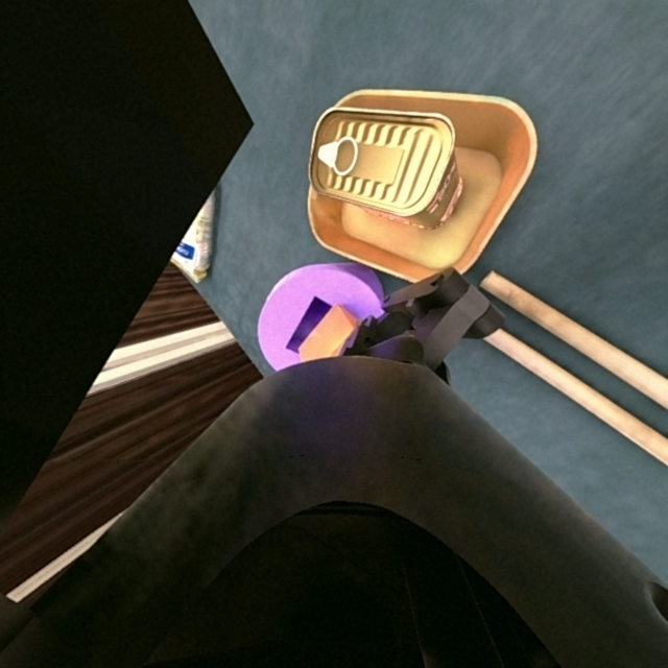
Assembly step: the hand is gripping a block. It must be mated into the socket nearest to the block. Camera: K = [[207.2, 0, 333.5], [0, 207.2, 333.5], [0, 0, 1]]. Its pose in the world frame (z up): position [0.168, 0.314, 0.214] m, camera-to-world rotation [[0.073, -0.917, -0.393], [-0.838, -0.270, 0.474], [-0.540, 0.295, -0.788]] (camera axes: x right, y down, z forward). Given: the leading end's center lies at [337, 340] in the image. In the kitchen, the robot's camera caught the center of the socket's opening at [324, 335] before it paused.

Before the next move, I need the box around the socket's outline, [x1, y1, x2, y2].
[284, 295, 364, 369]
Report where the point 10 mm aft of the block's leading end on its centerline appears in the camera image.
[340, 345]
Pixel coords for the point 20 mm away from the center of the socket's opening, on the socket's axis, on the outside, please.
[327, 345]
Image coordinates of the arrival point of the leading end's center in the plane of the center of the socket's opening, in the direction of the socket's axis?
[336, 336]
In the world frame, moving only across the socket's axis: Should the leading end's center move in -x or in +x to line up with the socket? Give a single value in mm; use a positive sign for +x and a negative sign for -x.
1.4
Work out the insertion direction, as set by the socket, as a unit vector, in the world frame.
[0.02, 0.66, -0.75]
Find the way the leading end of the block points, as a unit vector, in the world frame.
[0.04, 0.74, -0.67]
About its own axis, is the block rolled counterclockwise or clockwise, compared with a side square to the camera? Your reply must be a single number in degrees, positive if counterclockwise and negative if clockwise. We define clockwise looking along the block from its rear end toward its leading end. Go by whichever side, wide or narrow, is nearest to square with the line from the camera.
22
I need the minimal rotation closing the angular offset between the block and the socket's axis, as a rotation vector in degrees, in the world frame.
[-6, 1, 1]
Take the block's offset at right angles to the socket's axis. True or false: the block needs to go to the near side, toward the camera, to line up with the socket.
True
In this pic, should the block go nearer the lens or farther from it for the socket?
Nearer
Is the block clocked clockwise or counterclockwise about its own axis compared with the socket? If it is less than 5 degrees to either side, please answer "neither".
clockwise
